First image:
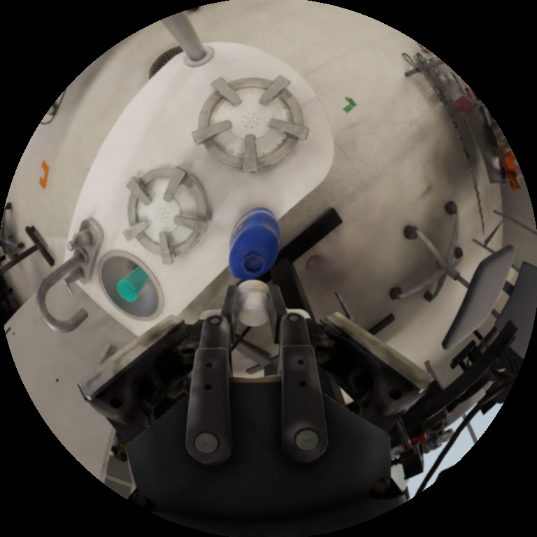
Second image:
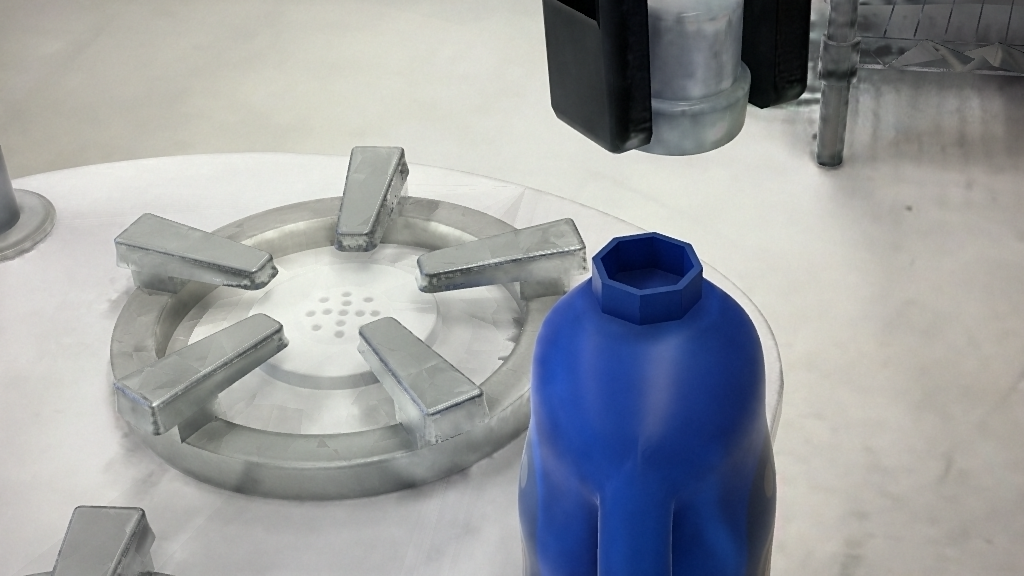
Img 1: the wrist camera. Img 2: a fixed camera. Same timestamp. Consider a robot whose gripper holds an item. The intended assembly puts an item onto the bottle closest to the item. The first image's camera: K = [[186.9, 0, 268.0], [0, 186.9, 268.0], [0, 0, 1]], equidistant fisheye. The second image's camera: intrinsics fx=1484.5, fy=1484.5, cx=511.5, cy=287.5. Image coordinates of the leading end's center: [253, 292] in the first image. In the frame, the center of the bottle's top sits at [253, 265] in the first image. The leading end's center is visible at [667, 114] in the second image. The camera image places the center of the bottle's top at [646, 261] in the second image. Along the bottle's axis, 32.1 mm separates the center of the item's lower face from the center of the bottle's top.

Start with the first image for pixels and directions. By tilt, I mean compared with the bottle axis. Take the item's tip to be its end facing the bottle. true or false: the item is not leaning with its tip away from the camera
true
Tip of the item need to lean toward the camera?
No
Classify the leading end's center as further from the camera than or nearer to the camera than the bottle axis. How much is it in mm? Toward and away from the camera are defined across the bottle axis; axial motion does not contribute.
Further, 5.7 mm
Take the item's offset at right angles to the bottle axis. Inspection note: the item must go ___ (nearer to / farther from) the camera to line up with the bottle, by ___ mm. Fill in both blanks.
Nearer to, 5.7 mm
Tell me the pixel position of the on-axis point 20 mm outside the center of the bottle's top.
[253, 277]
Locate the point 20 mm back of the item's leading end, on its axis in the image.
[253, 314]
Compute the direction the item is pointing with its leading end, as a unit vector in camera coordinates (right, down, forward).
[-0.07, -0.58, 0.81]
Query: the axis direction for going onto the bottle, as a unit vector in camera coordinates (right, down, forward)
[-0.06, -0.48, 0.88]
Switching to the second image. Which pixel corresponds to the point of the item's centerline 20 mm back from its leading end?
[680, 5]
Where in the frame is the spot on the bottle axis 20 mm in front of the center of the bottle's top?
[647, 164]
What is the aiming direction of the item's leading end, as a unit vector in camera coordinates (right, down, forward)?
[-0.02, 0.76, 0.65]
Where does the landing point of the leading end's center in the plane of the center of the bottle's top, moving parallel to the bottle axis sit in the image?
[665, 277]
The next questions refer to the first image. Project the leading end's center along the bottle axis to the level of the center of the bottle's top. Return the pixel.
[253, 270]
